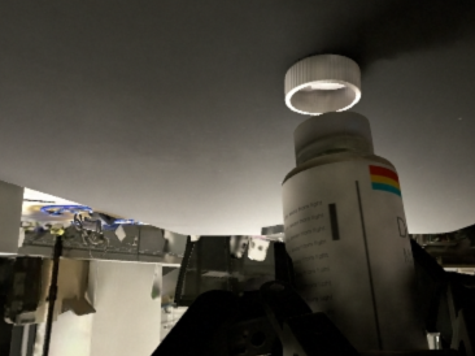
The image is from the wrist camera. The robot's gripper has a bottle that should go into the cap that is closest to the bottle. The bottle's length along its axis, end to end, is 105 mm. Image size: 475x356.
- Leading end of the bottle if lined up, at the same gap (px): (323, 147)
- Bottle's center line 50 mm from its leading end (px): (344, 236)
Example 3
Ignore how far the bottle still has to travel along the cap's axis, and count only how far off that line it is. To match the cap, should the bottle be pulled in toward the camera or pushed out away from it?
Pushed out
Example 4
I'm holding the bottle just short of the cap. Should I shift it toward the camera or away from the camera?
I should shift it away from the camera.
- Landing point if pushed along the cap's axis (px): (329, 78)
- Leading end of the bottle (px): (330, 132)
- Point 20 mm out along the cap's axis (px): (323, 135)
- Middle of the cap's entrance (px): (322, 99)
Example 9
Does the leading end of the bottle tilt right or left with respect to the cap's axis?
Left
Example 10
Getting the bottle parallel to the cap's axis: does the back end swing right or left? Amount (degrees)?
Left, 5 deg
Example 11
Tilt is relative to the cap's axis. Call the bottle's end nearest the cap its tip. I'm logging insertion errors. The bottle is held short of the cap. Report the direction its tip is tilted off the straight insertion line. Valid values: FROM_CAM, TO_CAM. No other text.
FROM_CAM
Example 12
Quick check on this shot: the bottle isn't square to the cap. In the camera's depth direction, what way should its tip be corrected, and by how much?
Toward the camera, 8°
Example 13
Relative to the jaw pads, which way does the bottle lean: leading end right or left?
Left
